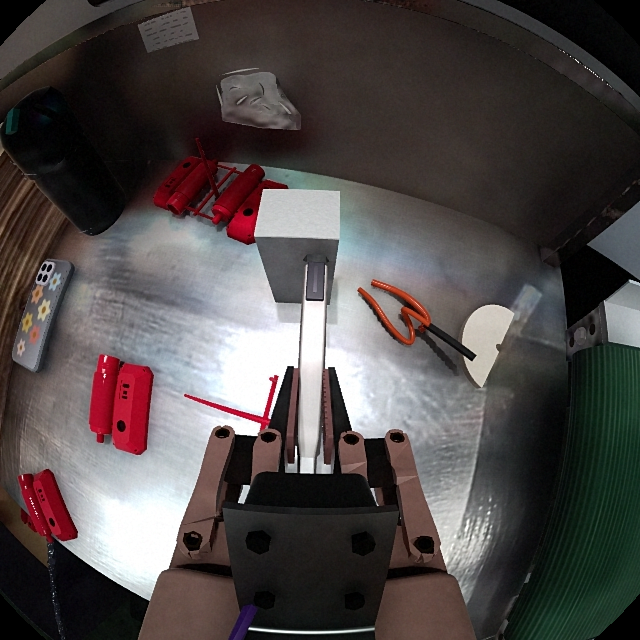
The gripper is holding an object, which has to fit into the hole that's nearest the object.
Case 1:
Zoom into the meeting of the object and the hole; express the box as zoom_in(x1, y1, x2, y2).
zoom_in(230, 230, 380, 380)
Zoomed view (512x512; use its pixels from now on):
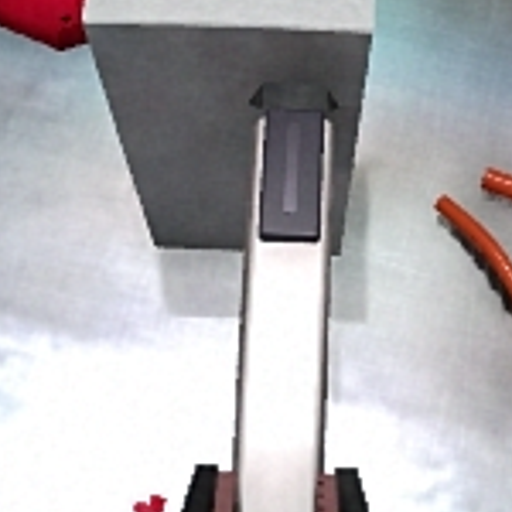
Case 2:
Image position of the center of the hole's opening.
(293,97)
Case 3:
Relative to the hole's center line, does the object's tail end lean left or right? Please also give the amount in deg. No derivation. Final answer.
0 degrees
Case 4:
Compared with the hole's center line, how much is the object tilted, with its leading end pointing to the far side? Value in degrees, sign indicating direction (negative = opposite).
0
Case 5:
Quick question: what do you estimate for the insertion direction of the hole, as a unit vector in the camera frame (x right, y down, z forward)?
[0.04, -0.95, 0.31]
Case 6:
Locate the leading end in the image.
(293,117)
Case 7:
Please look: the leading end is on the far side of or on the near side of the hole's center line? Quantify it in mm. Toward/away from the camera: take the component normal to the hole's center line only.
4 mm to the near side
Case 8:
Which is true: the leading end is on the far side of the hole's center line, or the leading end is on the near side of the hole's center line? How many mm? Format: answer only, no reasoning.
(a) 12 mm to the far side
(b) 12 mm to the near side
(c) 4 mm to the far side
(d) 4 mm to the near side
d
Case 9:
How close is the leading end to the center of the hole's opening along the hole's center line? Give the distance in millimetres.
7 mm
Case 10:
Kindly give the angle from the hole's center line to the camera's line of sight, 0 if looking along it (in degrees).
60
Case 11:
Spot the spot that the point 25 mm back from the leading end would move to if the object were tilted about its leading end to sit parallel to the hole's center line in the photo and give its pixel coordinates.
(287,231)
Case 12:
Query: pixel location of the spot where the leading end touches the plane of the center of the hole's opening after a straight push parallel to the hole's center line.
(295,88)
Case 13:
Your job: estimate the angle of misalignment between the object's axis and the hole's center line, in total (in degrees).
0
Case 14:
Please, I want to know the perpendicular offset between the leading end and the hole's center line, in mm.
4
